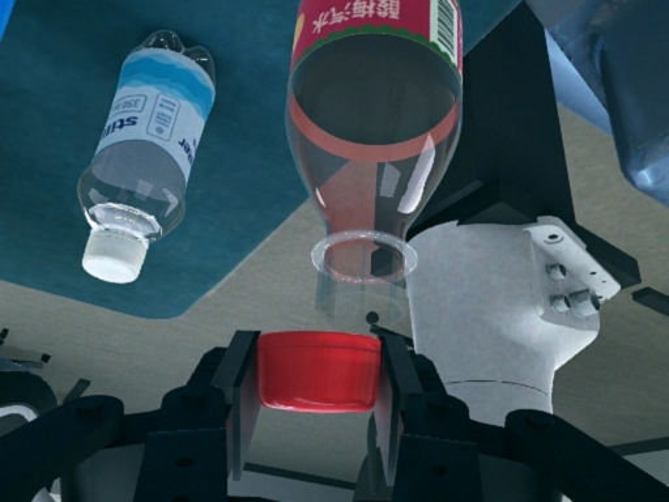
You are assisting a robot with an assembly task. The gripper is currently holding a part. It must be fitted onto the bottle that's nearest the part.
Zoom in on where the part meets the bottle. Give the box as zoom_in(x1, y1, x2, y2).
zoom_in(140, 230, 410, 500)
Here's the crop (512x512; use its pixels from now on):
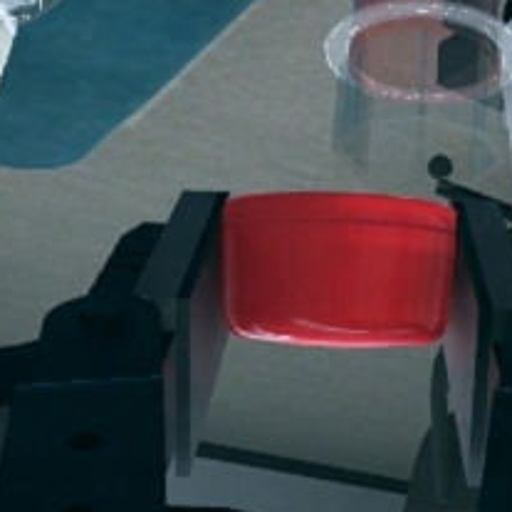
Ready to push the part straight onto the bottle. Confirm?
No. Swing the part's rear end 3 deg left and 15 deg toward the camera, pivoting on its leading end. Move the part 0.011 m right and 0.009 m away from the camera. Then guide it straight on.
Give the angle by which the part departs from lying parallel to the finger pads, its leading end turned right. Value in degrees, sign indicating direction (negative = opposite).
0
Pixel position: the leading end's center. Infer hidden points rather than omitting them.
[340, 206]
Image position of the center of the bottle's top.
[419, 155]
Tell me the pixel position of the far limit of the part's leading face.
[341, 219]
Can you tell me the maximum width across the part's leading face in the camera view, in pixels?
232 px
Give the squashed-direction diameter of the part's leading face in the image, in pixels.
28 px
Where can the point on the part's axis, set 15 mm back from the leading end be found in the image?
[336, 319]
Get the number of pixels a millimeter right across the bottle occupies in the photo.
6.7
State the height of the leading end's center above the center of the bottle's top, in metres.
0.013 m
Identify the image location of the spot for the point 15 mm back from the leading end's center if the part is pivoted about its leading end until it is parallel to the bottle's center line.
[330, 314]
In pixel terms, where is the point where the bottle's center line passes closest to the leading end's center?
[414, 235]
